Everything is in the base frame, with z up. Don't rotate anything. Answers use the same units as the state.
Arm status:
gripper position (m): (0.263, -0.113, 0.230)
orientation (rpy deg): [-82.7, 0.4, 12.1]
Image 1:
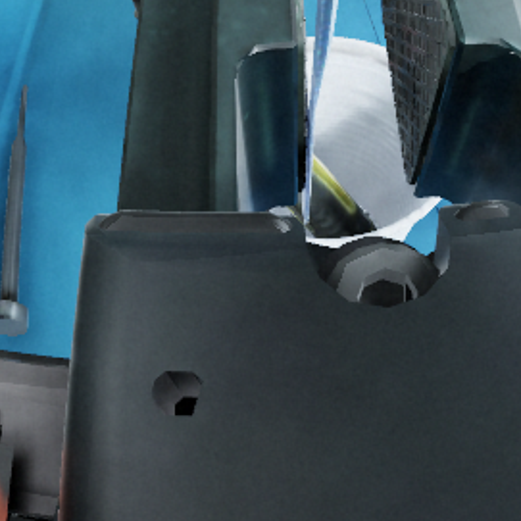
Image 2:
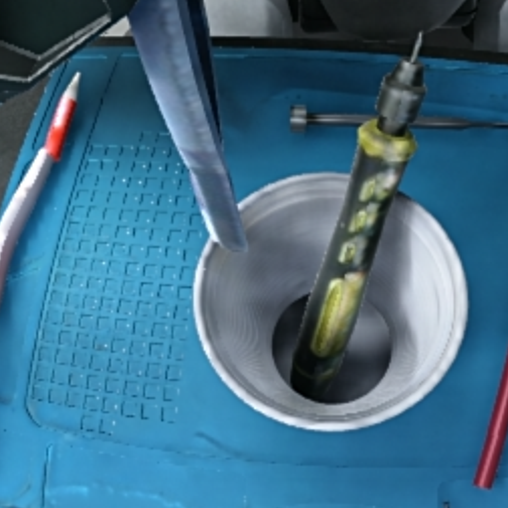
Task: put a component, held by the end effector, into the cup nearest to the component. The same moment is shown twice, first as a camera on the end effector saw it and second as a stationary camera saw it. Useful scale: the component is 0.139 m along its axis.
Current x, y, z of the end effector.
(0.263, -0.113, 0.230)

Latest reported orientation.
[-82.7, 0.4, 12.1]
